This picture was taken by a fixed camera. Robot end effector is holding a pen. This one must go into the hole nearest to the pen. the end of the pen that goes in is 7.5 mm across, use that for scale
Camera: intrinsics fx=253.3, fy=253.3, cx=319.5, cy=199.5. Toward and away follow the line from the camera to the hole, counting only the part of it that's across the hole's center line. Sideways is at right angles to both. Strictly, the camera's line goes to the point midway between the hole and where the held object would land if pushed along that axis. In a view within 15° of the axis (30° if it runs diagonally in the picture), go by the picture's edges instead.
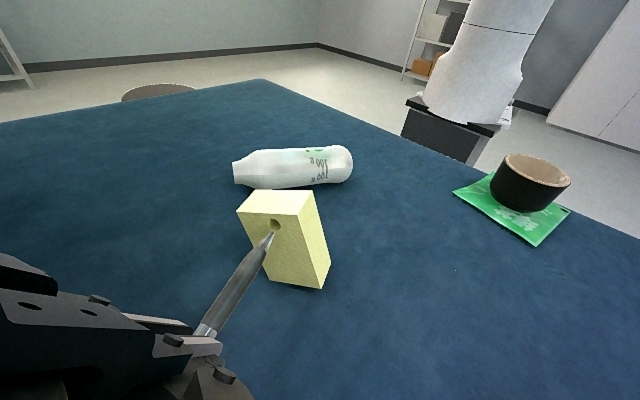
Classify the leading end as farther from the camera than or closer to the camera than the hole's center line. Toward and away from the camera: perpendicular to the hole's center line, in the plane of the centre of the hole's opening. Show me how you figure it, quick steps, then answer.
Leading end at (272, 232), hole at (273, 224)
Gap along the axis ≈ 2.8 mm
Pushed straight in, it lands at (274, 229)
Its miss has a component of 3.6 px farther from the camera
Scale that way ≈ 1.08 px/mm
Offset = 3.6 / 1.08 = 3.3 mm
Final answer: farther
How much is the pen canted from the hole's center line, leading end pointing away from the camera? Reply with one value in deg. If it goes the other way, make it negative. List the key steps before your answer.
If it were straight, the pen would be seen about 54° from end-on
It's seen about 61° from end-on
Its tail end leans 61 - 54 = 7° farther from the camera, so its leading end points closer to the camera
Final answer: -7
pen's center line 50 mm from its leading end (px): (216, 317)
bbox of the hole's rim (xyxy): [266, 218, 280, 230]
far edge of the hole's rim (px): (270, 228)
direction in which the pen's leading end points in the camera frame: [0.37, -0.66, 0.66]
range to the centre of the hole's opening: 14.7 cm
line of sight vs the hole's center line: 52°
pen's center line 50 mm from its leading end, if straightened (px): (218, 313)
